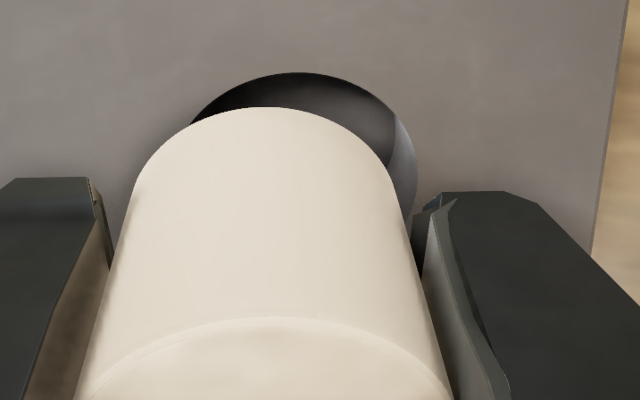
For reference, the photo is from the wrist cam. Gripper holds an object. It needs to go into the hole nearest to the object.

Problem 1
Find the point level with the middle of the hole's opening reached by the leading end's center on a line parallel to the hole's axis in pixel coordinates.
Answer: (263, 173)
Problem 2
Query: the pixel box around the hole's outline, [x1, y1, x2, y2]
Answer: [169, 72, 417, 286]
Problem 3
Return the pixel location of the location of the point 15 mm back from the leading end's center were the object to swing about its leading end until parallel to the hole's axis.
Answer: (268, 305)
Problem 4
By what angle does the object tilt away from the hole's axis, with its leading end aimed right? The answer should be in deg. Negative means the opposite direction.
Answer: +1
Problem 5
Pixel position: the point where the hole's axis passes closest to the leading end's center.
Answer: (301, 235)
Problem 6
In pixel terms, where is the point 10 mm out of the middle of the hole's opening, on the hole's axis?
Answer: (300, 228)
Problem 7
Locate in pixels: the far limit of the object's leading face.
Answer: (274, 318)
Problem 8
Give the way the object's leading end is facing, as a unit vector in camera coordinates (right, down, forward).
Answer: [-0.06, -0.46, 0.88]
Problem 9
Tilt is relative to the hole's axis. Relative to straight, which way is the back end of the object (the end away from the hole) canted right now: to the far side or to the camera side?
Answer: Far side
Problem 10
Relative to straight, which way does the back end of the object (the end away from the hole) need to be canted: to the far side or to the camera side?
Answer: Camera side
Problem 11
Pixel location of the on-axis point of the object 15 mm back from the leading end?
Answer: (265, 315)
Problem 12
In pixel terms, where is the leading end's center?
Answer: (265, 220)
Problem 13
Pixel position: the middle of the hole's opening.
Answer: (295, 187)
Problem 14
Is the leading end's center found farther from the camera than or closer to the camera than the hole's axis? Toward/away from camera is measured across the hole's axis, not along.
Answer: closer
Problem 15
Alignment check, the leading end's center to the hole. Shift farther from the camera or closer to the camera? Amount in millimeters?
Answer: 2.5 mm farther
